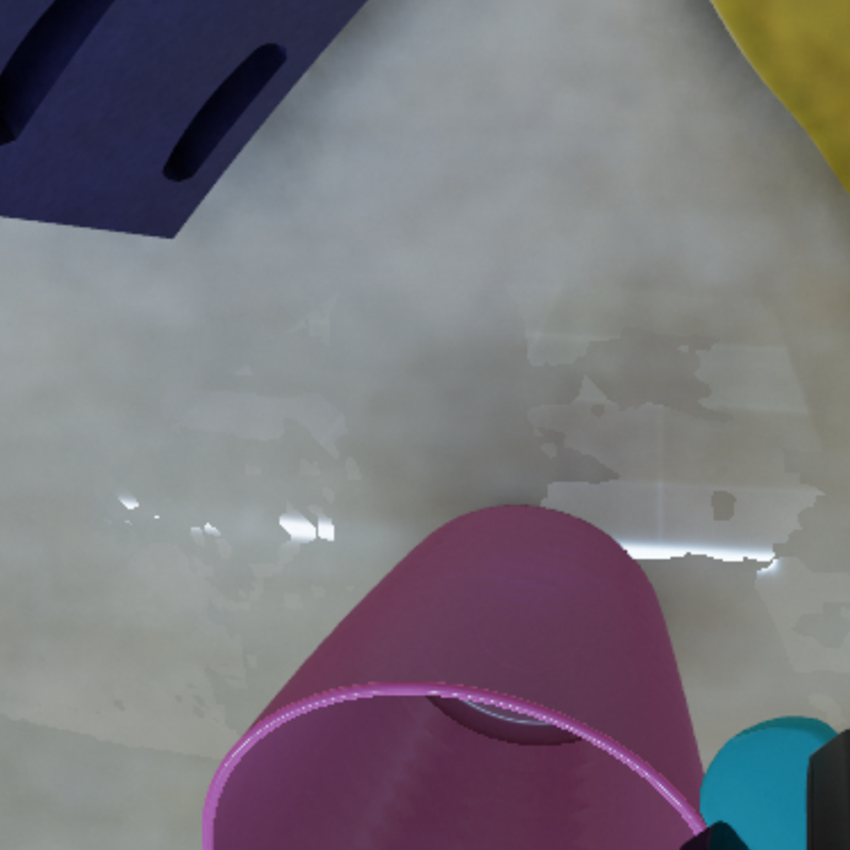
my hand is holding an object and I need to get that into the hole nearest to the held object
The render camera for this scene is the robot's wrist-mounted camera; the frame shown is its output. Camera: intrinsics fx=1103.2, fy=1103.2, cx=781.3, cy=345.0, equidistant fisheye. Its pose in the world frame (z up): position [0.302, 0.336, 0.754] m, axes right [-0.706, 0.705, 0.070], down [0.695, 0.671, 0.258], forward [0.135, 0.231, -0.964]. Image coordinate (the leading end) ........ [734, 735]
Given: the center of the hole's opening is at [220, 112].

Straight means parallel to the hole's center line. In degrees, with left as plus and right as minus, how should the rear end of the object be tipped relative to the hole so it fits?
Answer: -7°

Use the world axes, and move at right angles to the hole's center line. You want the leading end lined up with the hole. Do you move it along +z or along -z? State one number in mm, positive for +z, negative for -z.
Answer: +4.7

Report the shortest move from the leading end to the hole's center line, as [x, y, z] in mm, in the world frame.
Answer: [-4.3, -1.7, 4.7]

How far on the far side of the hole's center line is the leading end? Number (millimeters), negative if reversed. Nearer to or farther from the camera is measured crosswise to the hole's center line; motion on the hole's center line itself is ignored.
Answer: +6.3

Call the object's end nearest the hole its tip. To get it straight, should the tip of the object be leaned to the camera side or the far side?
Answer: Lean it 8° to the camera side.

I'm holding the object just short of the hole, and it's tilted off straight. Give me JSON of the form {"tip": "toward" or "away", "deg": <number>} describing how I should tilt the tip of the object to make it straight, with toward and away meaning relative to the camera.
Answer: {"tip": "toward", "deg": 8}

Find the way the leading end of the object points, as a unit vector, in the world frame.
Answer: [-0.06, -0.87, -0.50]

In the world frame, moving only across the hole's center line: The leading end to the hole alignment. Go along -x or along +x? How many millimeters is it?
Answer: 4.3 mm -x

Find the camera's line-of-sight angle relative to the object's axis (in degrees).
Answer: 89

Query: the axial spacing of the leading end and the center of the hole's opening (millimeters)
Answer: 114.9

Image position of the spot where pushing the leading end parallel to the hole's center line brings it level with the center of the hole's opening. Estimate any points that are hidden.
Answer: [224, 139]

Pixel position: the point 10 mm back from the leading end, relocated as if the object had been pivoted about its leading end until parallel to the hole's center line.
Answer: [787, 789]
